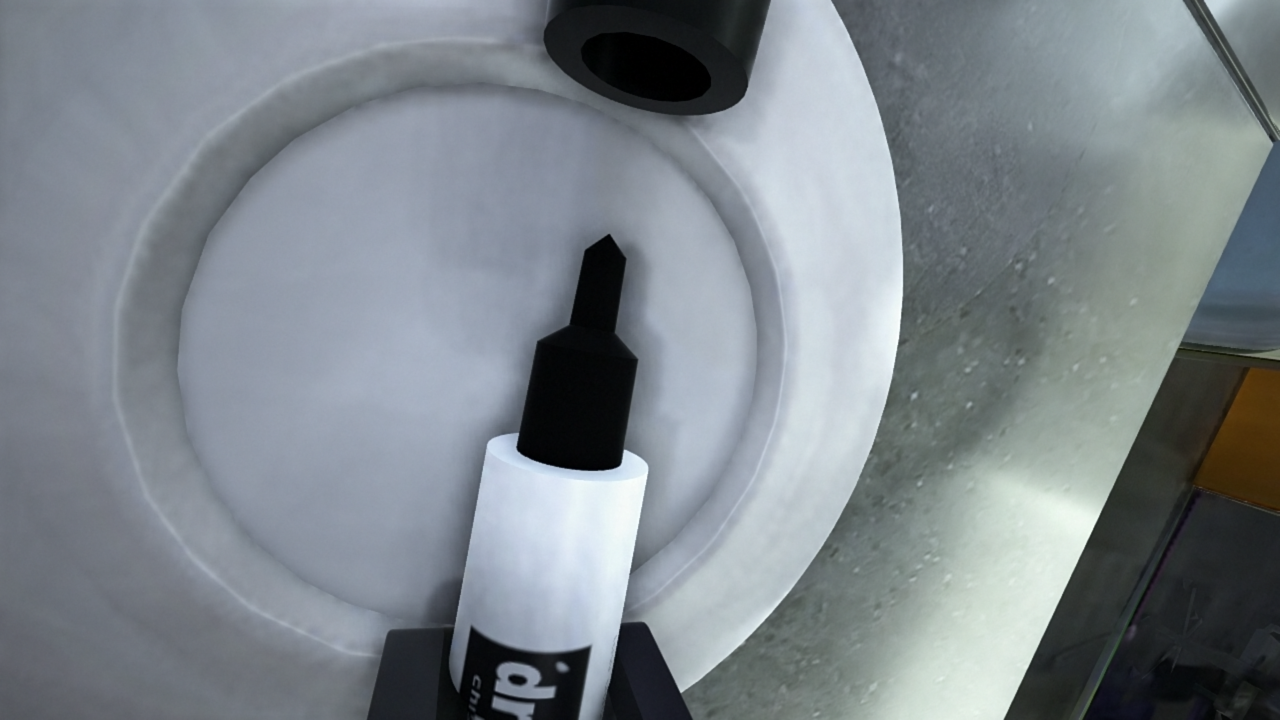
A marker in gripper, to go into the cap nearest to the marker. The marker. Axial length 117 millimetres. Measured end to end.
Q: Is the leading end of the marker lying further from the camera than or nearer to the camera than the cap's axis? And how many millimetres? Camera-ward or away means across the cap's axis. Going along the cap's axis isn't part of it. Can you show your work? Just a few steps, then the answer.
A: Leading end at [609, 233], cap at [646, 71]
Gap along the axis ≈ 12.5 mm
Pushed straight in, it lands at [637, 91]
Its miss has a component of 22.2 px further from the camera
Scale that way ≈ 5.09 px/mm
Offset = 22.2 / 5.09 = 4.4 mm
Answer: further, 4.4 mm
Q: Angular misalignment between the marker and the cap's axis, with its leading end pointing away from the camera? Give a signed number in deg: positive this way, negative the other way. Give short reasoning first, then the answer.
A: Leading end at [609, 233]
30 mm back along its center line: [553, 545]
If it were straight, that would be at [550, 528]
The difference has a component of 18.4 px nearer to the camera
At about 5.55 px/mm, that's 18.4 / 5.55 = 3.3 mm
Its back end leans asin(3.3 / 30) = 6° that way, so its leading end points further from the camera
Answer: 6
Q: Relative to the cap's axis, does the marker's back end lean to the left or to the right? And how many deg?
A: right, 1°
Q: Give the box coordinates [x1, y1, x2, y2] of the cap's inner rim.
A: [581, 32, 711, 101]
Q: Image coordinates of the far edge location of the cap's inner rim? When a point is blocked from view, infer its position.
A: [640, 97]
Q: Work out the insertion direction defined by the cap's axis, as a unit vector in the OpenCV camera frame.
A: [0.21, -0.97, -0.15]
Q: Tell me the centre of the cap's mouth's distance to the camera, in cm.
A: 4.4 cm
